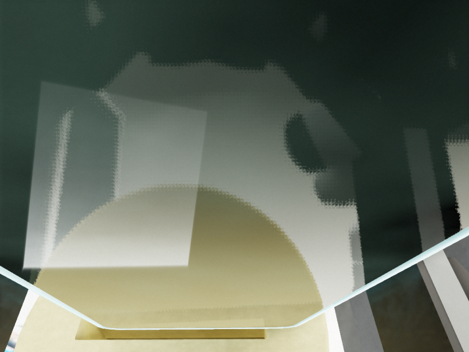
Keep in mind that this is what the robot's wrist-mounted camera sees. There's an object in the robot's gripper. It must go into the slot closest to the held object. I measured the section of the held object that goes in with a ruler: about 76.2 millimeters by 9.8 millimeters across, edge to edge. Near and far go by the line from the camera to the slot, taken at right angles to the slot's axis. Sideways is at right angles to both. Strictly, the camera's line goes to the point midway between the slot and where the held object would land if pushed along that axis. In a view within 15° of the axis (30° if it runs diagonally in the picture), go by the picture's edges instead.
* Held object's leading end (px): (201, 316)
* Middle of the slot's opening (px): (171, 324)
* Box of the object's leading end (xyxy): [114, 303, 284, 330]
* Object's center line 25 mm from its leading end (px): (202, 304)
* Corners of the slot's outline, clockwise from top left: (83, 310), (265, 308), (266, 338), (74, 340)
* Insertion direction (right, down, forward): [0.05, 0.71, 0.70]
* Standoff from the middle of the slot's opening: 6.1 mm
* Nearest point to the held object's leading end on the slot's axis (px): (168, 317)
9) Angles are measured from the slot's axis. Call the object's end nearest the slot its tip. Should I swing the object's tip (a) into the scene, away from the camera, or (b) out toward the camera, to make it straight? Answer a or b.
b
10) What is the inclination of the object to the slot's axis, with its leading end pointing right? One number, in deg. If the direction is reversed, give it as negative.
-1
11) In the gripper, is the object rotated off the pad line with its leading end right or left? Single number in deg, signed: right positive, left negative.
0
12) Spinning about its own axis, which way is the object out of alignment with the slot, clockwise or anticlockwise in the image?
It's out anticlockwise.
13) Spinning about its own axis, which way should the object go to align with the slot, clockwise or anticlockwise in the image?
It should go clockwise.
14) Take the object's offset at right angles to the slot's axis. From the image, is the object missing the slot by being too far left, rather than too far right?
No
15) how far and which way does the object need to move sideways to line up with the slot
12.3 mm left
